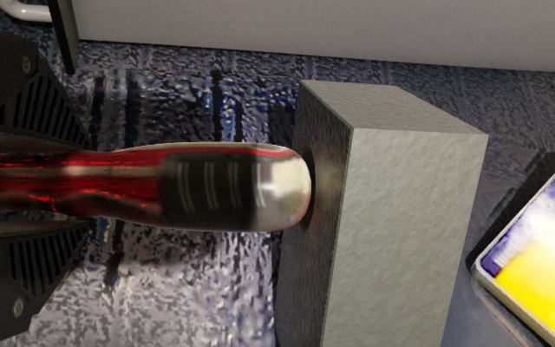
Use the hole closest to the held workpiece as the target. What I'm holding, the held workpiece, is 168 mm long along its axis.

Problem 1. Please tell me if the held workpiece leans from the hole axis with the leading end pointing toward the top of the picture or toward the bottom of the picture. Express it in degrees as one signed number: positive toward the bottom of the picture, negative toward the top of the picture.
-1
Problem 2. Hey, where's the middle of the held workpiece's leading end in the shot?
x=311, y=188
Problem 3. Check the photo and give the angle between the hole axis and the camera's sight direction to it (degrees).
77
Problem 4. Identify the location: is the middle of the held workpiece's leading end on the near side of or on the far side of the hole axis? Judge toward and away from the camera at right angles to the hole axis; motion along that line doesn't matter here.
Near side
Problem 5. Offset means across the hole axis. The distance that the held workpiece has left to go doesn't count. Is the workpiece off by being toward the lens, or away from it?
Toward the lens, 13.2 mm.
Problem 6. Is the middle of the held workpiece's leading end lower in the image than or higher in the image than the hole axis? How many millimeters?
0.3 mm lower
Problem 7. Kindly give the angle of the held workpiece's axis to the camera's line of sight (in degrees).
89
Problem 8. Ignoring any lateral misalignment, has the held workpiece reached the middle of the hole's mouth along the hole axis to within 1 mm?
Yes
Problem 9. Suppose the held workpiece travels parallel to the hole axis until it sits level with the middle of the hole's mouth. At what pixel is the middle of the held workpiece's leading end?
x=313, y=188
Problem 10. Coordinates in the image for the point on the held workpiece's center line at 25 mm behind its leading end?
x=241, y=187
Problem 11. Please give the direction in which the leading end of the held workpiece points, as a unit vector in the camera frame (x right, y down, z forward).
[1.00, 0.02, -0.04]
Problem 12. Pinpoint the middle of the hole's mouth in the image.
x=304, y=187
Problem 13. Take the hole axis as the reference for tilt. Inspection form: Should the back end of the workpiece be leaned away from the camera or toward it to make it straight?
The back end should be leaned 13° toward the camera.
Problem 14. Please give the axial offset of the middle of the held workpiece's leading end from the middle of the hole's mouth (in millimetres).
0.8
